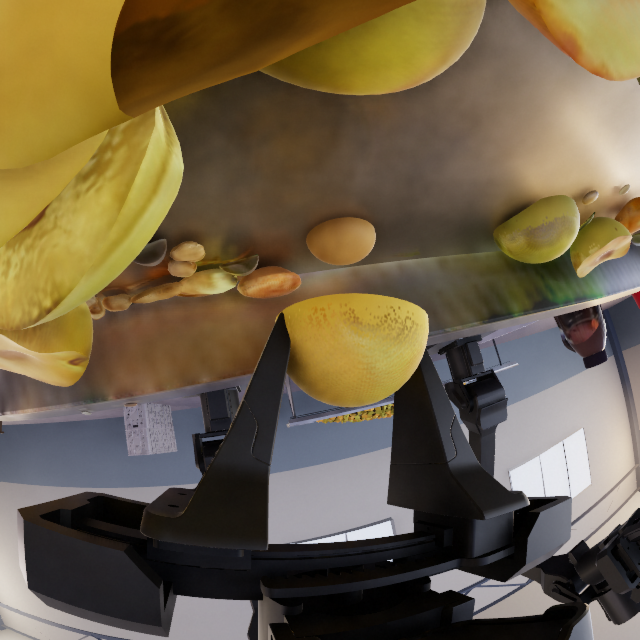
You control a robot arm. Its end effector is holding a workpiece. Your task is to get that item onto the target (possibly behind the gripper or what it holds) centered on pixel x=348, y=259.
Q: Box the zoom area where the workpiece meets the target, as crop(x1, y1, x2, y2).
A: crop(200, 170, 480, 450)
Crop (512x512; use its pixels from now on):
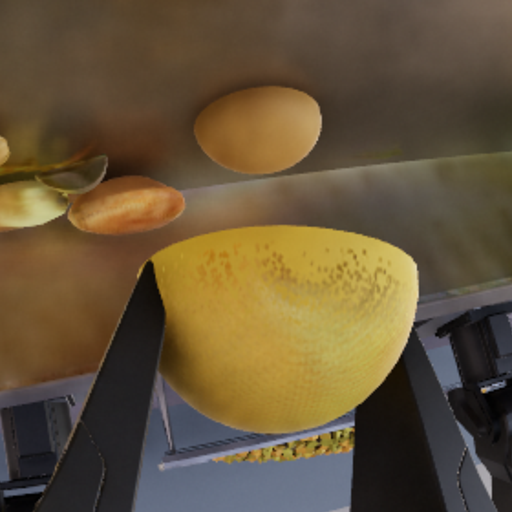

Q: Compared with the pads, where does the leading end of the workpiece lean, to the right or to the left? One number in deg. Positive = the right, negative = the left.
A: 0

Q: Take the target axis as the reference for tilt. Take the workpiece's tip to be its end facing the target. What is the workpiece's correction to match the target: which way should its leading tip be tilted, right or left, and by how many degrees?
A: Left, 15 degrees

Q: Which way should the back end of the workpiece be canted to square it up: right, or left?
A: It should be canted right.

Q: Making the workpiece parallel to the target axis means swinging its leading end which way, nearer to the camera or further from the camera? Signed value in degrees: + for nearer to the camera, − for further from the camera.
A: 6

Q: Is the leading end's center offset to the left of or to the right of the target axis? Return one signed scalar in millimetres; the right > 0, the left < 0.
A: -5.5

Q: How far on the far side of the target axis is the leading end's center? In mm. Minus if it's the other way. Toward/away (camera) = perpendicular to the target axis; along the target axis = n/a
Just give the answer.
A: -6.4

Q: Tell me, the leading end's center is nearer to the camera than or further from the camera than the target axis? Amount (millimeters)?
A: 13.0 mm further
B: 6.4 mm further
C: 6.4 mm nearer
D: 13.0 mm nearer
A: C

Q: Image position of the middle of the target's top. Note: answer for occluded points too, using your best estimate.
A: [270, 163]

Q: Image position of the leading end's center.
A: [278, 288]

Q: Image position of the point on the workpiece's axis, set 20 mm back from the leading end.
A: [275, 382]

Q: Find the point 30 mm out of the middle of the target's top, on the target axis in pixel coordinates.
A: [303, 280]

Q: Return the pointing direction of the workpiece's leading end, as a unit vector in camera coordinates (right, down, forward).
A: [0.06, -0.93, 0.36]

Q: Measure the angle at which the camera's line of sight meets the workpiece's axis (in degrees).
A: 70

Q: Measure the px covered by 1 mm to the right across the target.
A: 4.2

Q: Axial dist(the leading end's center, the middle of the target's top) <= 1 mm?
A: no

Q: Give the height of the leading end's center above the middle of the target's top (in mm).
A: 32.1

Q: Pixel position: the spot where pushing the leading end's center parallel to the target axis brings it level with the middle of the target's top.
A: [244, 157]
